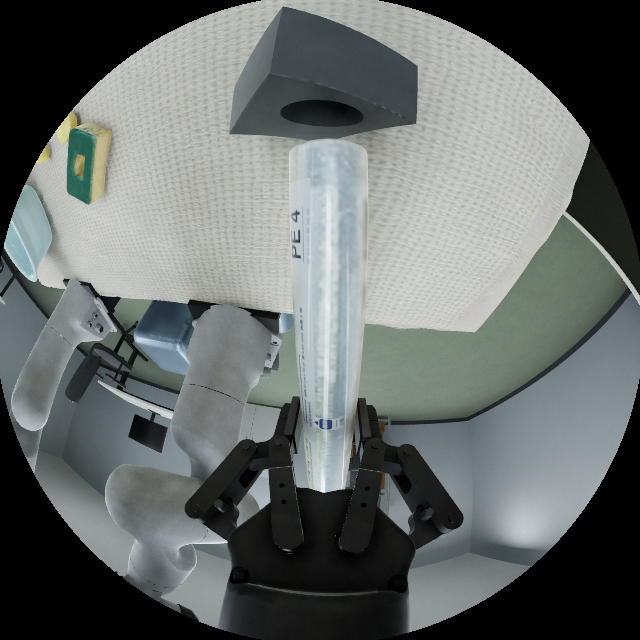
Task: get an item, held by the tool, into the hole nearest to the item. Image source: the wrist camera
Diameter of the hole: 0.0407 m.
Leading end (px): (328, 151)
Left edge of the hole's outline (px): (280, 114)
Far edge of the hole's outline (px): (321, 126)
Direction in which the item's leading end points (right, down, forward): [-0.01, -0.93, -0.37]
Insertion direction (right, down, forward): [0.07, -0.85, -0.52]
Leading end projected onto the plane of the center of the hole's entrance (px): (331, 115)

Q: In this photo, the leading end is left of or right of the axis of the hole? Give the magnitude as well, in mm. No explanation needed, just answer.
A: Right, 5 mm

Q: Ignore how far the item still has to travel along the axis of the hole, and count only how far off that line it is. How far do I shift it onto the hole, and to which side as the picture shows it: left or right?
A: 5 mm to the left

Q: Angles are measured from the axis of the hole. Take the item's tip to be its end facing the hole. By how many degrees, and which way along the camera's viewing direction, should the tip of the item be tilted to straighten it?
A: 10° toward the camera

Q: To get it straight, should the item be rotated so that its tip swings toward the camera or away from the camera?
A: Toward the camera

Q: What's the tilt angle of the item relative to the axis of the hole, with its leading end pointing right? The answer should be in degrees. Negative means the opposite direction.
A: -5

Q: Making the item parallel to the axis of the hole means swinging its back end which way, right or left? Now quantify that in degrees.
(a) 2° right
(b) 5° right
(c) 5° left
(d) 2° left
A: c
